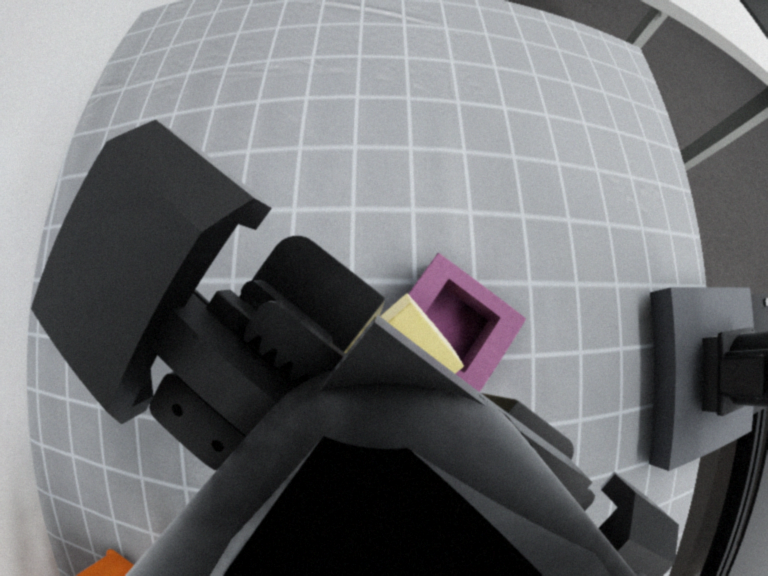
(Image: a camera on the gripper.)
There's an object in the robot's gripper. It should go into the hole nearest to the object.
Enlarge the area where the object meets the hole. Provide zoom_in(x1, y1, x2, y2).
zoom_in(180, 90, 520, 430)
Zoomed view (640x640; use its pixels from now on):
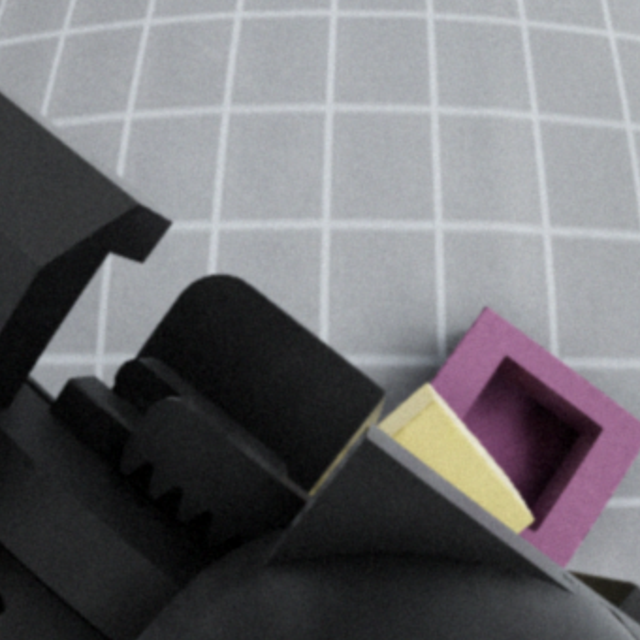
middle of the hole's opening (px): (521, 443)
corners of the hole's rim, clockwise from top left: (505, 354), (604, 428), (535, 533), (432, 459)
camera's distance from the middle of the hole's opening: 18.9 cm
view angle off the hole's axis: 15 degrees
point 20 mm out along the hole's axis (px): (540, 438)
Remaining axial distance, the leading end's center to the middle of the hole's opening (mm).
Hard to tell when looking along the axis: about 4 to 24 mm. A look from the side would help.
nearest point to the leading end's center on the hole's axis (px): (529, 441)
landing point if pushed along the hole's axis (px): (415, 474)
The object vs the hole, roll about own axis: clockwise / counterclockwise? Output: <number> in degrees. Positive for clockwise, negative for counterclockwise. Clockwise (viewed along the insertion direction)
13
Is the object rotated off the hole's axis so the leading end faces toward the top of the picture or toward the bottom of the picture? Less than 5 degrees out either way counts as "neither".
up
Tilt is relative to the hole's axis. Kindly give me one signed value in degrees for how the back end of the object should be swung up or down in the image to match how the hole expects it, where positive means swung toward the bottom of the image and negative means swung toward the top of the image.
-16°
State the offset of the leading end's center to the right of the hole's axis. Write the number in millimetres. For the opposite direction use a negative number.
-30.1
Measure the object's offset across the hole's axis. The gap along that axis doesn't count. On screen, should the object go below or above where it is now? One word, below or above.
above
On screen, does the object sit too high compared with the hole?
No
